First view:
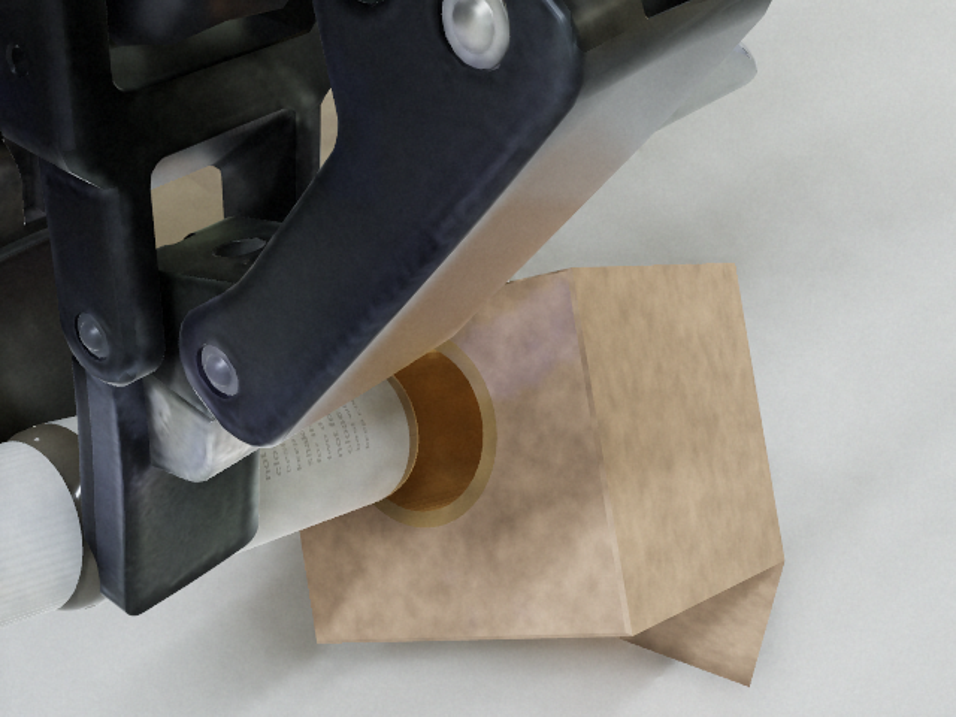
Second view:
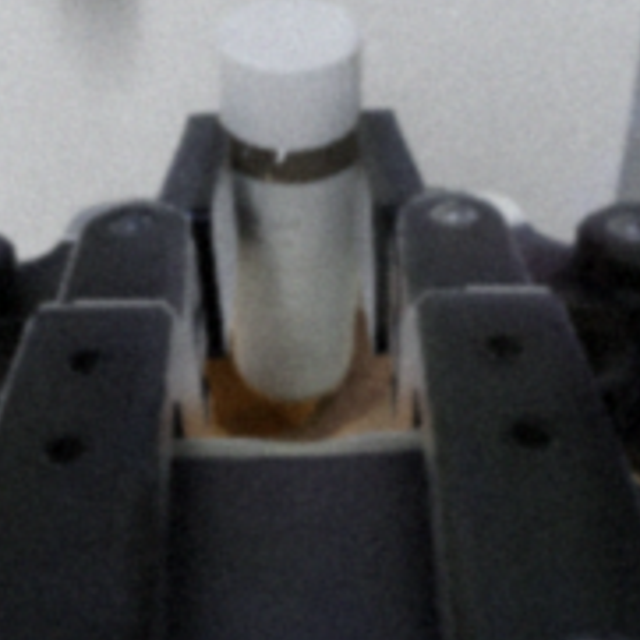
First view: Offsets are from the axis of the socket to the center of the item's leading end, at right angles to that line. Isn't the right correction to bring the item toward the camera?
Yes
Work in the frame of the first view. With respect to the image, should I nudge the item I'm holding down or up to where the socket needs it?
down
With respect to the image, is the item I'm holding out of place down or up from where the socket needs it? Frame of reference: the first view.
up
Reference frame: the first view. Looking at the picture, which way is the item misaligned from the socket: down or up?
Up
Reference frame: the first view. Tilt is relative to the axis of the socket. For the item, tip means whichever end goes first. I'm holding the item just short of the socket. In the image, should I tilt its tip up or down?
Down
